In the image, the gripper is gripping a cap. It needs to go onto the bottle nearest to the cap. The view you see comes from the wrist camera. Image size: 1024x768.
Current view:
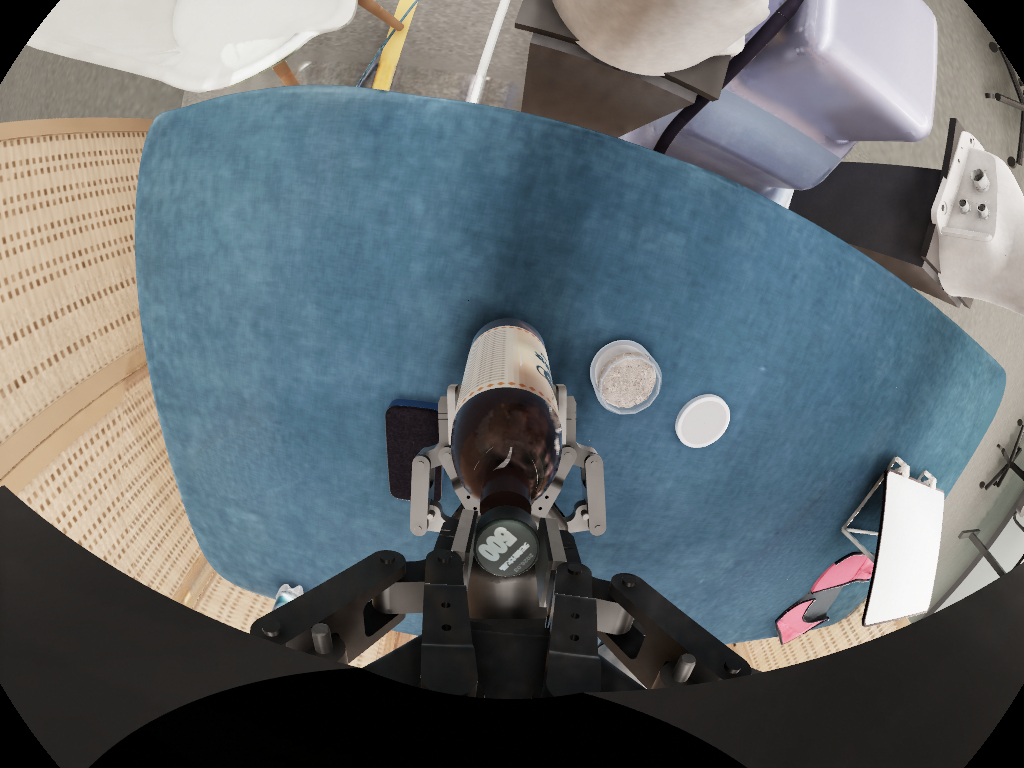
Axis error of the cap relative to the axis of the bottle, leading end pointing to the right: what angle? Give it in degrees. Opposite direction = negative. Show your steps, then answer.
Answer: Leading end at x=506, y=533
10 mm back along its center line: x=506, y=543
If it were straight, that would be at x=506, y=550
The difference has a component of 0.0 px to the right
At about 2.34 px/mm, that's 0.0 / 2.34 = 0.0 mm
Its back end leans asin(0.0 / 10) = 0° that way
Answer: 0

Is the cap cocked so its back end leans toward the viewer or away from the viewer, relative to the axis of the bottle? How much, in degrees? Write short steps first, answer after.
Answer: If it were straight, the cap would be seen about 47° from end-on
It's seen about 25° from end-on
Its back end leans 47 - 25 = 22° toward the viewer, so its leading end points away from the viewer
Answer: Toward, 22°

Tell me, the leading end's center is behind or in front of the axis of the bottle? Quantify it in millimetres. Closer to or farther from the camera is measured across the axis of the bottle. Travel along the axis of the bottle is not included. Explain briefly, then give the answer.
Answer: Leading end at x=506, y=533, bottle at x=505, y=510
Gap along the axis ≈ 10.7 mm
Pushed straight on, it lands at x=506, y=517
Its miss has a component of 6.8 px away from the viewer
Scale that way ≈ 1.51 px/mm
Offset = 6.8 / 1.51 = 4.5 mm
Answer: Behind, 4.5 mm
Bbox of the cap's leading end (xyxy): [475, 505, 537, 560]
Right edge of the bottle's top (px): x=531, y=510
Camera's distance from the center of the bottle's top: 19.2 cm
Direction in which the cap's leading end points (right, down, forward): [-0.01, -0.08, 1.00]
